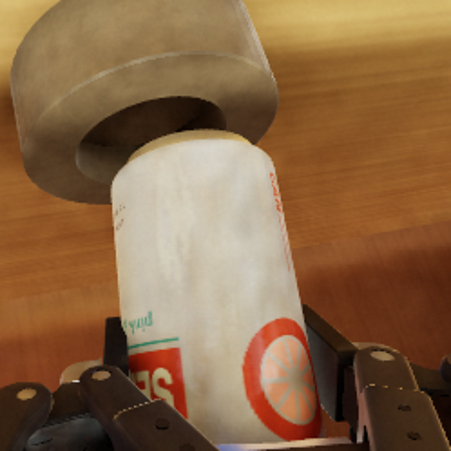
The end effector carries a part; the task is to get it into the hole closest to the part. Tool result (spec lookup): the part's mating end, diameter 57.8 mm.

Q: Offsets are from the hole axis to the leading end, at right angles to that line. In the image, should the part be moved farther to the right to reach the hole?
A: No
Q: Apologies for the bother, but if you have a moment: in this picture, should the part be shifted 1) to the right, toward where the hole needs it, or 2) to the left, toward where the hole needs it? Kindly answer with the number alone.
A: 2
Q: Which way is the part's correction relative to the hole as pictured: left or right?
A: Left
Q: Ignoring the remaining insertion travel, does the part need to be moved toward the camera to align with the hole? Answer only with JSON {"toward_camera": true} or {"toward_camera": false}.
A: {"toward_camera": false}
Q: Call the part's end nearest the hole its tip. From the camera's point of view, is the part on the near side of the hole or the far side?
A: The near side.
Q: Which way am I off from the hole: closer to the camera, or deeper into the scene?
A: Closer to the camera.
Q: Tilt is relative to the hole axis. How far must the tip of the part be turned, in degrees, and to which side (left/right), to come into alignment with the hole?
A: 8 degrees, left
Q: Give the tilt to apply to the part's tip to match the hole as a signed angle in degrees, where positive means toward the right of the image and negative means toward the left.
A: -8°
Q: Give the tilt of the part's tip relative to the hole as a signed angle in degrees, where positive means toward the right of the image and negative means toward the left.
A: +8°
